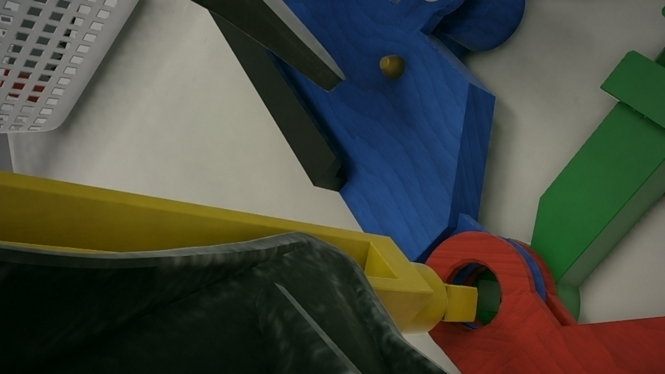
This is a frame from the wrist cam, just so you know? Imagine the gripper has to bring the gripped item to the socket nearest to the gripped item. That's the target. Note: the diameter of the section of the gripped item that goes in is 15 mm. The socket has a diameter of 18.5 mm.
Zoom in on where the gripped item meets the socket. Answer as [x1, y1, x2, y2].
[370, 174, 570, 374]
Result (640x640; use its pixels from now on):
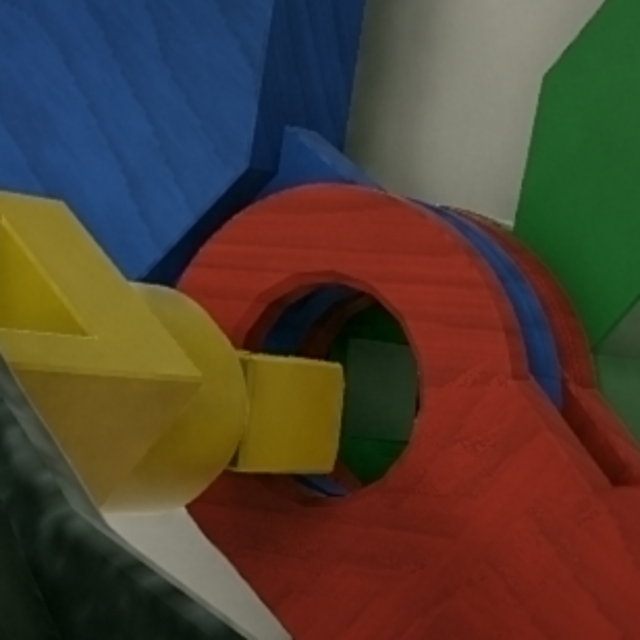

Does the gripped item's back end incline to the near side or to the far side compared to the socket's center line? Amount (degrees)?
0°

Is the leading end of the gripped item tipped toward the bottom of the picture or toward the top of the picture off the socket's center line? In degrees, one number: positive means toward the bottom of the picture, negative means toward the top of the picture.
-1

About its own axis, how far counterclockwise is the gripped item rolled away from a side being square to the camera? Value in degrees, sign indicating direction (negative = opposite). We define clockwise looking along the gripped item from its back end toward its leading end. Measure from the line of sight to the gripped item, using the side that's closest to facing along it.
-5

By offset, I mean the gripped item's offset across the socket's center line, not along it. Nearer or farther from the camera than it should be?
farther

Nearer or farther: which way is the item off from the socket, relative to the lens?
Farther
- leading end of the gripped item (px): (280, 407)
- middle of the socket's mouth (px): (318, 387)
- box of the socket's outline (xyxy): [226, 276, 417, 500]
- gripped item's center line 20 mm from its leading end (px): (139, 398)
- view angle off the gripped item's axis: 33°
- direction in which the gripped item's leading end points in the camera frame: [0.70, 0.16, 0.70]
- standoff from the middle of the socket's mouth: 3.1 mm
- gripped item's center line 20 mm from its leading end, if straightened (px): (139, 395)
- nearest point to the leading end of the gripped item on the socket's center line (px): (299, 385)
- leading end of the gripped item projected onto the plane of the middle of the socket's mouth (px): (299, 408)
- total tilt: 1°
